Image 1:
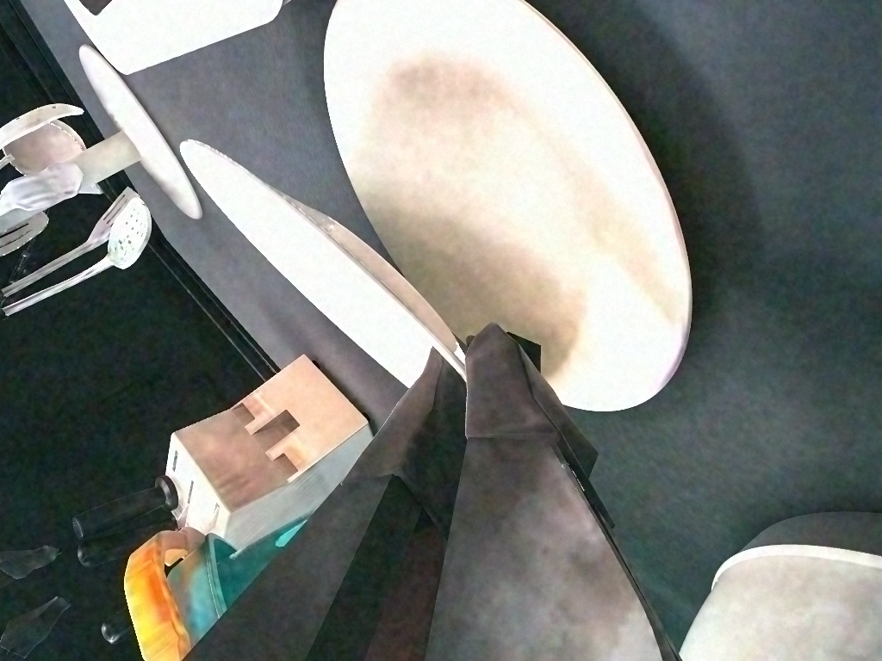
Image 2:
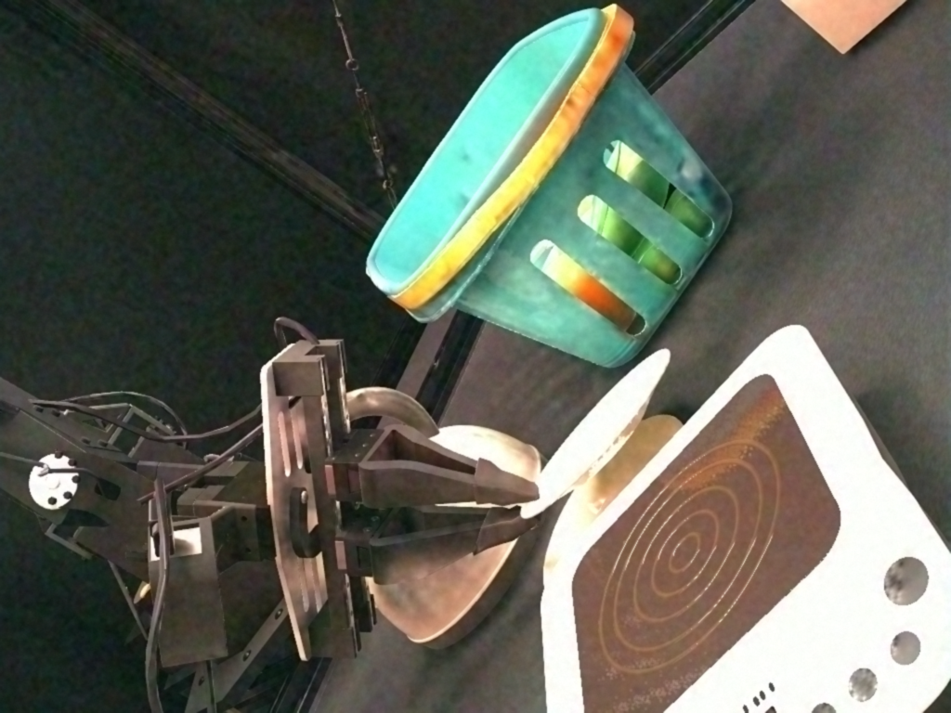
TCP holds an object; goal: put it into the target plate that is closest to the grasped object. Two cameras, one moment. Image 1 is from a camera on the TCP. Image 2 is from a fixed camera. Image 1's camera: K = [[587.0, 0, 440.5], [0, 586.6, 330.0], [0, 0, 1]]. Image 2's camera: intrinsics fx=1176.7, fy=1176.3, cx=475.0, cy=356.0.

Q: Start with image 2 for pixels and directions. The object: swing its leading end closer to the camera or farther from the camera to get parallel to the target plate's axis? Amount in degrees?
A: Farther, 12 deg

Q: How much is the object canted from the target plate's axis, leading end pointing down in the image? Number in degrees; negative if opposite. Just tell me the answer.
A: 7
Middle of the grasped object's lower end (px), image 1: (380, 286)
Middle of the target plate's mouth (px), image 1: (471, 225)
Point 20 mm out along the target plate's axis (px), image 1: (398, 278)
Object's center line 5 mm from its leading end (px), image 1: (365, 302)
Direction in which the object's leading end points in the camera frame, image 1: [0.65, -0.73, 0.19]
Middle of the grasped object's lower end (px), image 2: (609, 445)
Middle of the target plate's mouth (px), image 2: (611, 507)
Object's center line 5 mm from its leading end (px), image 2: (600, 438)
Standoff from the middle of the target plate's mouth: 16.6 mm
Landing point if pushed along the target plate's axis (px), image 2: (637, 465)
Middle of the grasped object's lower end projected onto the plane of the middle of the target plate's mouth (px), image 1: (433, 248)

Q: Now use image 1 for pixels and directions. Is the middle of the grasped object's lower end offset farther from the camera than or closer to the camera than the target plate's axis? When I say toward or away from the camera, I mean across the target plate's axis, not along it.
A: Farther

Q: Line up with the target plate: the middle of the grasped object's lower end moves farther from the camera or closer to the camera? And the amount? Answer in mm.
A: Closer, 22.1 mm

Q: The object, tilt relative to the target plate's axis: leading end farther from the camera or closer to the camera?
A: Closer

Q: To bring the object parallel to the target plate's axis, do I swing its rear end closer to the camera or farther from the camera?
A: Closer
